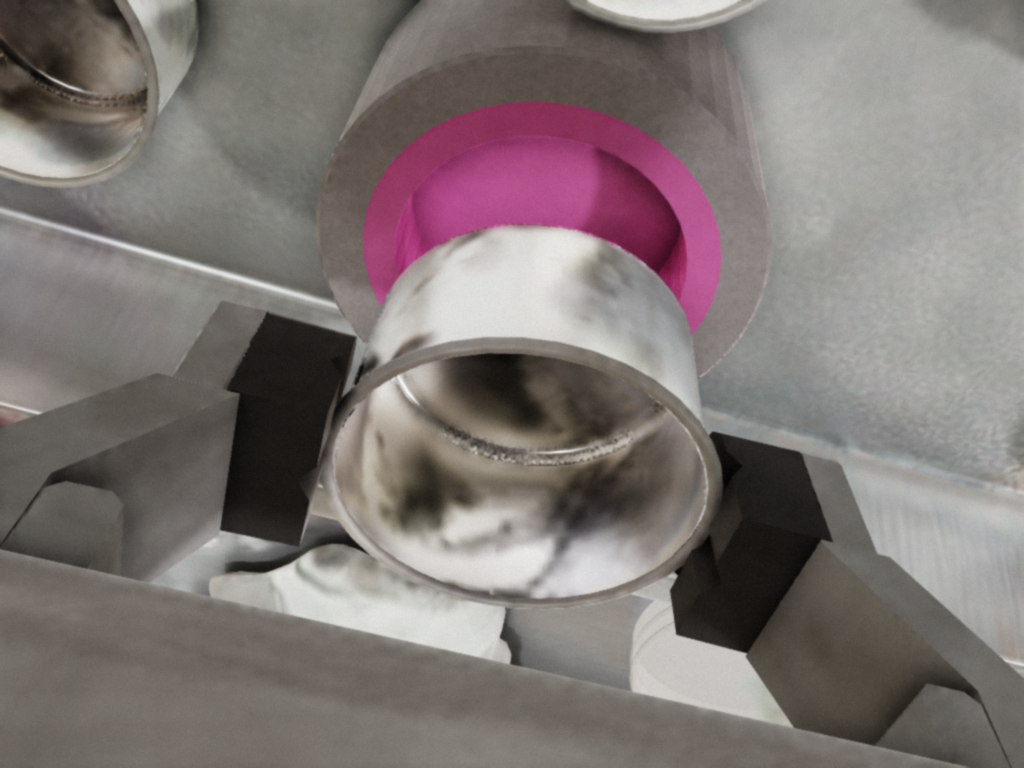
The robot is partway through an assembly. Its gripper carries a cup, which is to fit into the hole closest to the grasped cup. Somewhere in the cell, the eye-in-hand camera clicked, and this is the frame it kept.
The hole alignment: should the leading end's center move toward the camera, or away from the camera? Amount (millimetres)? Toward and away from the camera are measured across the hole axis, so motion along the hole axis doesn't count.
away, 3.3 mm
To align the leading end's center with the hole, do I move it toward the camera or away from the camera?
away
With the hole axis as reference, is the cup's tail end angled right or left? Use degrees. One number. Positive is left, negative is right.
-1
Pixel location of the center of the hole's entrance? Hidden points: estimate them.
(538, 268)
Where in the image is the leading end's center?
(533, 349)
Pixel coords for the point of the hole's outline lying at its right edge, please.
(684, 286)
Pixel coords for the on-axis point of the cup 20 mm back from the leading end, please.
(520, 468)
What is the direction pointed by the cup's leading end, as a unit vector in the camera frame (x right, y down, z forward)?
[0.09, -0.68, 0.73]
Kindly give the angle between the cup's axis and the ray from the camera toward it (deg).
41°
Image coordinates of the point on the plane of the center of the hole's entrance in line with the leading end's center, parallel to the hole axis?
(545, 250)
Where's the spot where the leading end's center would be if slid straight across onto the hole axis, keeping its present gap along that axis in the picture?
(525, 367)
